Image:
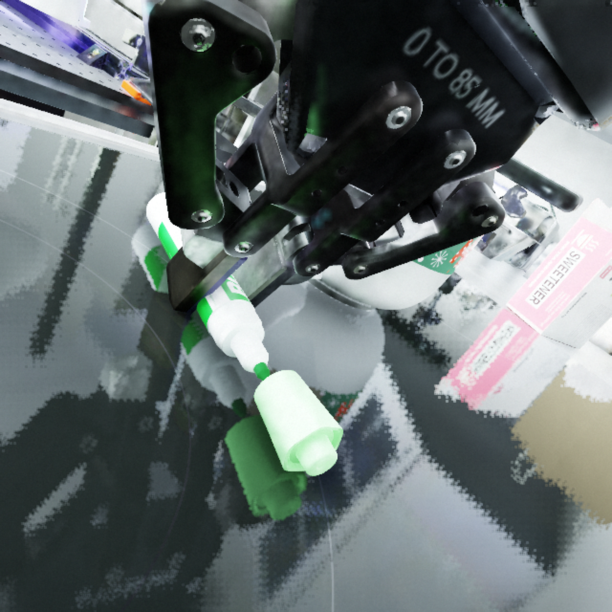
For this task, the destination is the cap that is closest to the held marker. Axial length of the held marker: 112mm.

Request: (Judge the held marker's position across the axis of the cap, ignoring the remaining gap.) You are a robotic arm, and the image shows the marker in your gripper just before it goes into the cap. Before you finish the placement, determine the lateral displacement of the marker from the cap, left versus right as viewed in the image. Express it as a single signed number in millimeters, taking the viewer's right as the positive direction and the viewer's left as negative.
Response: -1 mm
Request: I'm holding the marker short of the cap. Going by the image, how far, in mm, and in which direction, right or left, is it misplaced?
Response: 1 mm, left
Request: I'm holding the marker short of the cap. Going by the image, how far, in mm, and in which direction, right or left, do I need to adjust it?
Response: 1 mm, right
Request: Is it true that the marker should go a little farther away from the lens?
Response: No
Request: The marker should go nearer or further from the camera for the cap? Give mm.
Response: Nearer, 1 mm.
